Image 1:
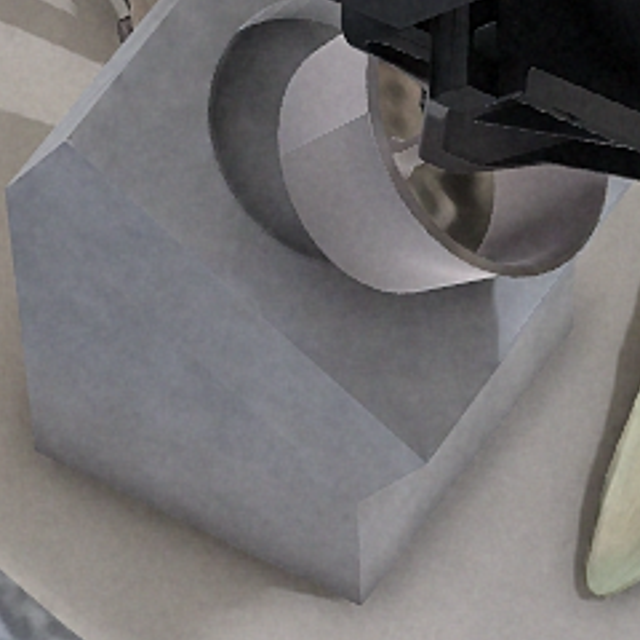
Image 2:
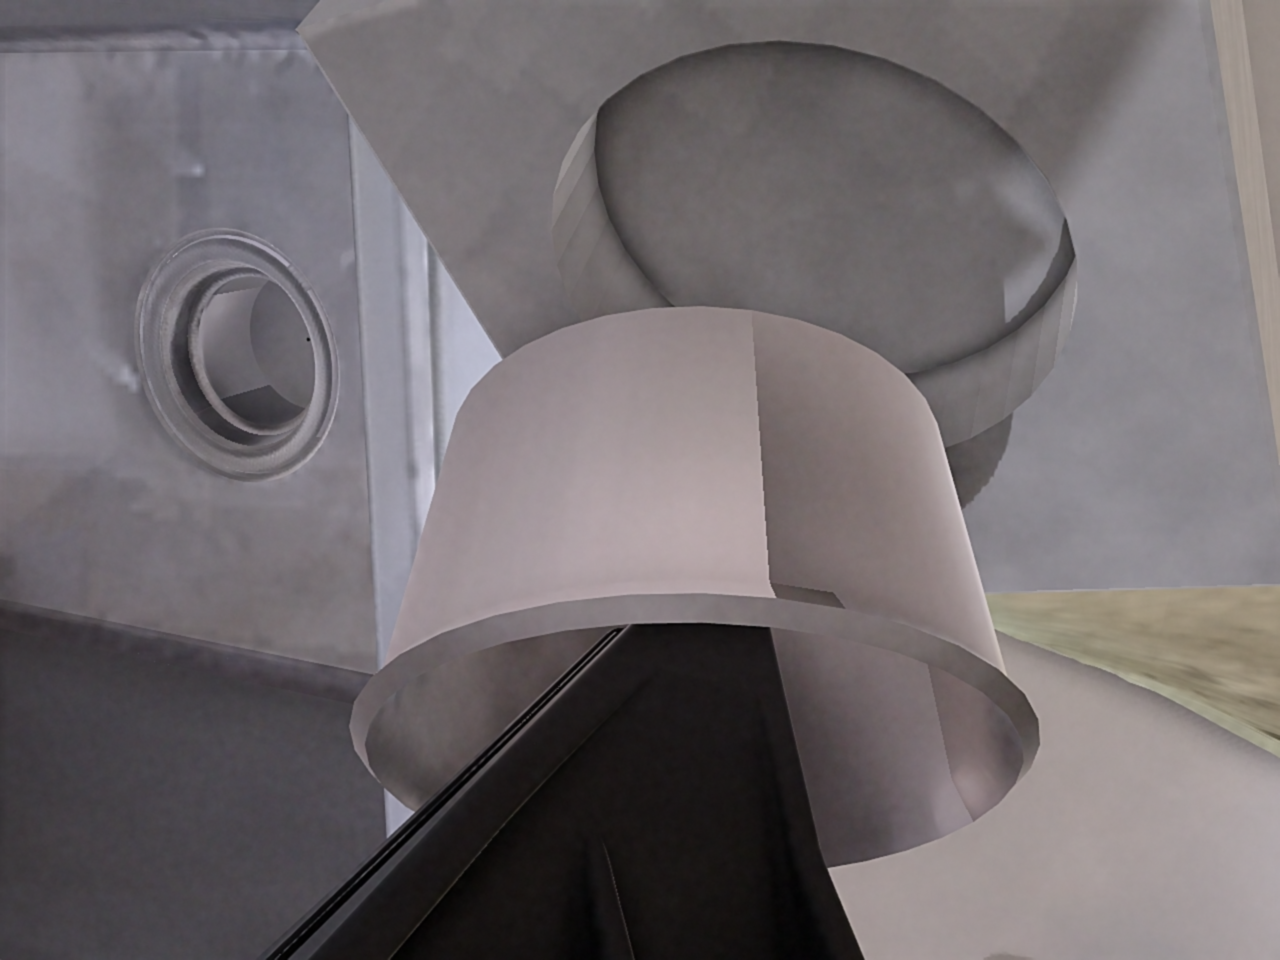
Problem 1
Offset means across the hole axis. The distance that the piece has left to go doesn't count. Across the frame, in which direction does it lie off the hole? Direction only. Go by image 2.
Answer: left
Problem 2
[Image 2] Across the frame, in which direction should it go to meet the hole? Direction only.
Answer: right
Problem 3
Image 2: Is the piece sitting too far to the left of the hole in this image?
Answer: Yes
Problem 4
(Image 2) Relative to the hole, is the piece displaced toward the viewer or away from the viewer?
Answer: Away from the viewer
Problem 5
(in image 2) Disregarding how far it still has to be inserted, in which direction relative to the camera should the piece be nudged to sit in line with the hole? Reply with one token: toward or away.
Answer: toward
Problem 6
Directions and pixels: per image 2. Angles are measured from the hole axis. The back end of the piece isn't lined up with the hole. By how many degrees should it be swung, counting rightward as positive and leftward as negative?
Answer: -16°
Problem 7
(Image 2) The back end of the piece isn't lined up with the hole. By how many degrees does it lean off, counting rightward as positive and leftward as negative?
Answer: +16°
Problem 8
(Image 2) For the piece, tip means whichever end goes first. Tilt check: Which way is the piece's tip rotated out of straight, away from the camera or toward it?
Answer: The tip is rotated 4° toward the camera.
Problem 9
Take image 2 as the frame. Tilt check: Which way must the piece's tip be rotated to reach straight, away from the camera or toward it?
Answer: The tip must be rotated 4° away from the camera.
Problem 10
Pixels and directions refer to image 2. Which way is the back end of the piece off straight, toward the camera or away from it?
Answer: Away from the camera, by 4°.
